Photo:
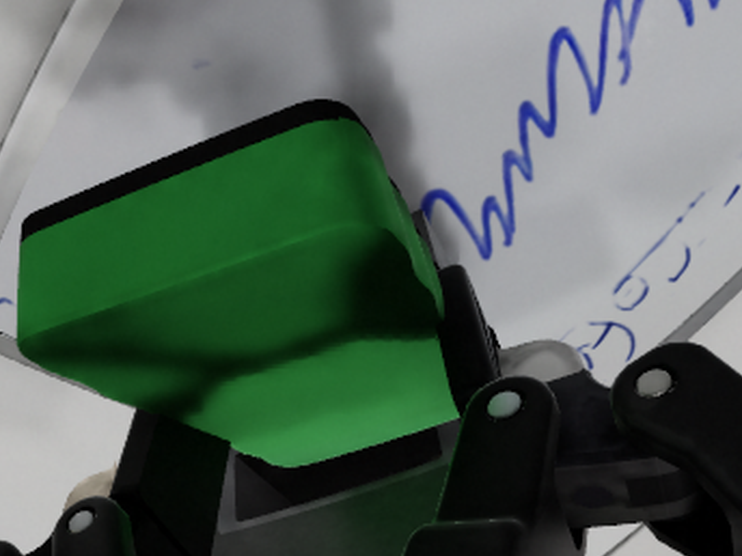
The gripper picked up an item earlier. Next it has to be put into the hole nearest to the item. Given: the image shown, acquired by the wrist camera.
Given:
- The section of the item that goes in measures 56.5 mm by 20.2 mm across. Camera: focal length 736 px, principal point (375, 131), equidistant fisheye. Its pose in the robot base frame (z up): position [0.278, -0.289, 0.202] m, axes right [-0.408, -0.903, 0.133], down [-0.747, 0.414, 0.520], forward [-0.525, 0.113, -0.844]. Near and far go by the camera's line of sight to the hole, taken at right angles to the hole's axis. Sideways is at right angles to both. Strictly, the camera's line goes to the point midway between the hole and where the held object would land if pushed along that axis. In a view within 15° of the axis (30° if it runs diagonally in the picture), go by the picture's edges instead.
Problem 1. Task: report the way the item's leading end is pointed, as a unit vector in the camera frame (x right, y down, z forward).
[0.28, 0.54, 0.80]

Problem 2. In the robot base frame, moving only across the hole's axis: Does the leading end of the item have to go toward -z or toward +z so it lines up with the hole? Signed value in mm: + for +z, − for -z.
3.5

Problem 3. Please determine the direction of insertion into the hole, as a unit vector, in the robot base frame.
[-1.00, 0.00, 0.00]

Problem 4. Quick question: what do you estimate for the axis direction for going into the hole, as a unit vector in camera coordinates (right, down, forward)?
[0.41, 0.75, 0.52]

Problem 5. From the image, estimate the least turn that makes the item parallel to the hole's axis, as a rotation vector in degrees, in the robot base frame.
[0, 21, 4]

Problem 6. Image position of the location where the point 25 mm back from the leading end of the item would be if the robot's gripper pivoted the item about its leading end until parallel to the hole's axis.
(336, 348)

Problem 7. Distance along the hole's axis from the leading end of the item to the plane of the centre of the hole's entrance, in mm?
9.9 mm

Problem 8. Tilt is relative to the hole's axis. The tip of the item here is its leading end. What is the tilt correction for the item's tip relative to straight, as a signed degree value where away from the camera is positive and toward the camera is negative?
-20°

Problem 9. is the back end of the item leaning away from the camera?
no

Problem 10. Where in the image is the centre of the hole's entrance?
(330, 457)

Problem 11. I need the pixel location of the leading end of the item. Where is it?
(381, 404)

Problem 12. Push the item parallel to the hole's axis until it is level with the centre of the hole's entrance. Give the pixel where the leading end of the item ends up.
(396, 423)

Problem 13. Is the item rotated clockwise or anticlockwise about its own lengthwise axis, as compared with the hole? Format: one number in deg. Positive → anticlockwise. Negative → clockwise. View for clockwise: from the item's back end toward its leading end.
-1

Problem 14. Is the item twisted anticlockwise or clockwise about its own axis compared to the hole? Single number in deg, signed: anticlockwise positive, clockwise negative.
-1
